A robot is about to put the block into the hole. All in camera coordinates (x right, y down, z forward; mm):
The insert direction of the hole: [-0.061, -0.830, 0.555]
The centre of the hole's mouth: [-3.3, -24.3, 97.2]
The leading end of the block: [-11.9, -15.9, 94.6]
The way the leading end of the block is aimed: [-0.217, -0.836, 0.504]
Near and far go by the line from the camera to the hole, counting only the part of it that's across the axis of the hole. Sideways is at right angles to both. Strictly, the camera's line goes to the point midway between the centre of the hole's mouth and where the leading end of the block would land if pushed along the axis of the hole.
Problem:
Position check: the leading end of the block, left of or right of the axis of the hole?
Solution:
left
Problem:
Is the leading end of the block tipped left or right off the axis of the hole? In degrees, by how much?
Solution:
left, 9°
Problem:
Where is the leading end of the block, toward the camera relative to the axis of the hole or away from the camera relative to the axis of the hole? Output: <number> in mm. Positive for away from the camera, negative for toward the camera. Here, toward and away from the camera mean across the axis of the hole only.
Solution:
+2.9
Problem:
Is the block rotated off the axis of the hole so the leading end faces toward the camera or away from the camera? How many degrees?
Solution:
toward, 2°
